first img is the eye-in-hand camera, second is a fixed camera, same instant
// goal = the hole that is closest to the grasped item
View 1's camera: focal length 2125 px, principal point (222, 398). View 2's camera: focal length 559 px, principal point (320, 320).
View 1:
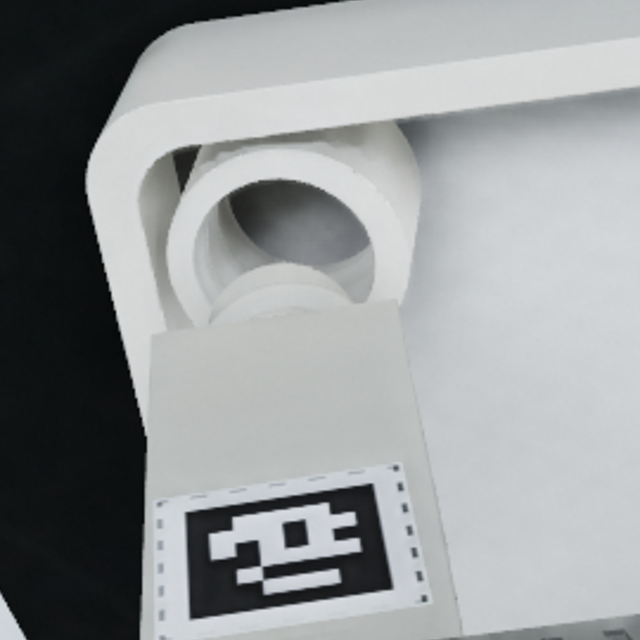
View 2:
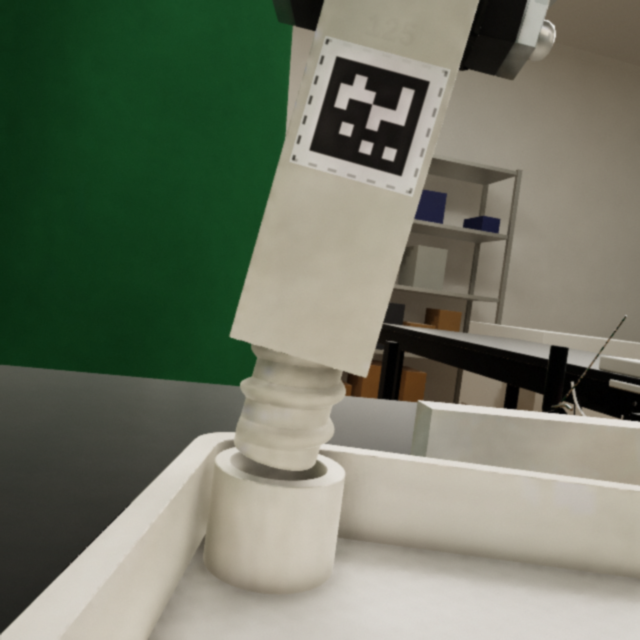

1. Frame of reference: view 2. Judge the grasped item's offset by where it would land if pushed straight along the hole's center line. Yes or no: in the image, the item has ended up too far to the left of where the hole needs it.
Yes

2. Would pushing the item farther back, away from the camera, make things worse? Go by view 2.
No

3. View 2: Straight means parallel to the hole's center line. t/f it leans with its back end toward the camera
true

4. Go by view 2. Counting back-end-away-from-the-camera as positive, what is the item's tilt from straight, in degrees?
-2 degrees

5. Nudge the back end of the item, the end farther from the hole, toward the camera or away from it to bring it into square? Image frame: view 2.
Away from it

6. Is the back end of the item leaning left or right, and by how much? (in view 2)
Right, 9°
